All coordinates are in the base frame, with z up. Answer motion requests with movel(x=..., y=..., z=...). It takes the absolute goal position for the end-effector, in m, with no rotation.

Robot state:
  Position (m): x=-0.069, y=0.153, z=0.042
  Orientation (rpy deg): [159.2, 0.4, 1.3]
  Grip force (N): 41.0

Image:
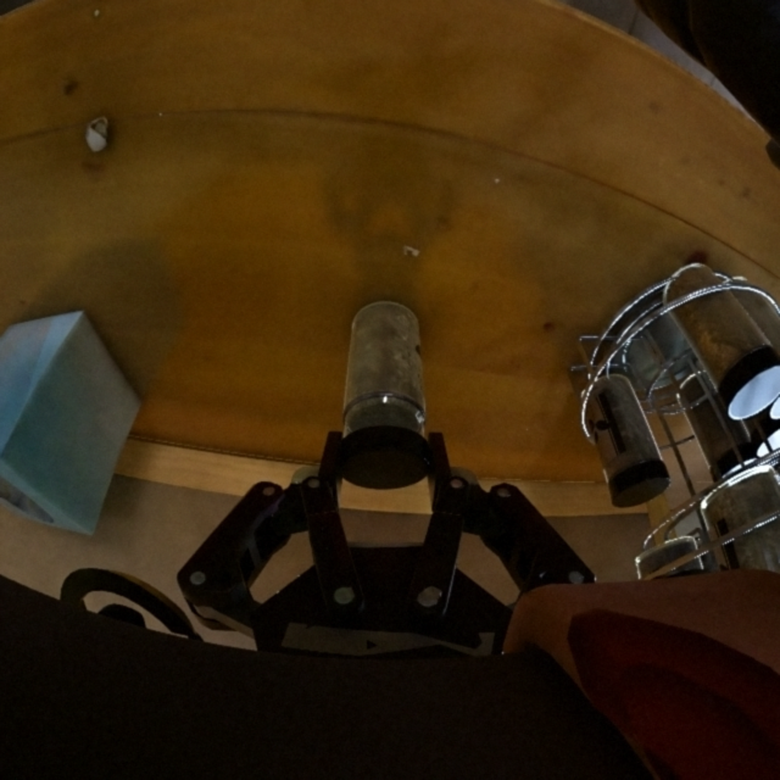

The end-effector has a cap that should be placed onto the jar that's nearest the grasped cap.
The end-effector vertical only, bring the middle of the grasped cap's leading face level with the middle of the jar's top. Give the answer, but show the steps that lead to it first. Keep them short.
Now at x=-0.069, y=0.153, z=0.042
Move by x=0.000, y=0.000, z=-0.004
x: -0.069 + 0.000 = -0.069
y: 0.153 + 0.000 = 0.153
z: 0.042 - 0.004 = 0.038
=> movel(x=-0.069, y=0.153, z=0.038)
